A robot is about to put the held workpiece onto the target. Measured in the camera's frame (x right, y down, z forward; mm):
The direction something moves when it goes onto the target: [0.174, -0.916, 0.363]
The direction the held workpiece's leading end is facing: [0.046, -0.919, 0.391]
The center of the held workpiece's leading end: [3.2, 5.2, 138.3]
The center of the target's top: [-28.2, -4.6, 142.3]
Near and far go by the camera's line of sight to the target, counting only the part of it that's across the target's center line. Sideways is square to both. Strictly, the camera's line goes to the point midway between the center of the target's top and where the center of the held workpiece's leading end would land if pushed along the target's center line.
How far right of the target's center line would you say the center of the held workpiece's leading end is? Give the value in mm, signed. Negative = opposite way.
32
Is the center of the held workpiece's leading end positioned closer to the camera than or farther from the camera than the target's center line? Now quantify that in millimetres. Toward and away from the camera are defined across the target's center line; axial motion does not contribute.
closer, 5 mm
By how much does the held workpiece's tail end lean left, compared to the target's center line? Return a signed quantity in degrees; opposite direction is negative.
-7
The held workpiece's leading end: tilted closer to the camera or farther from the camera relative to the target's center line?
farther
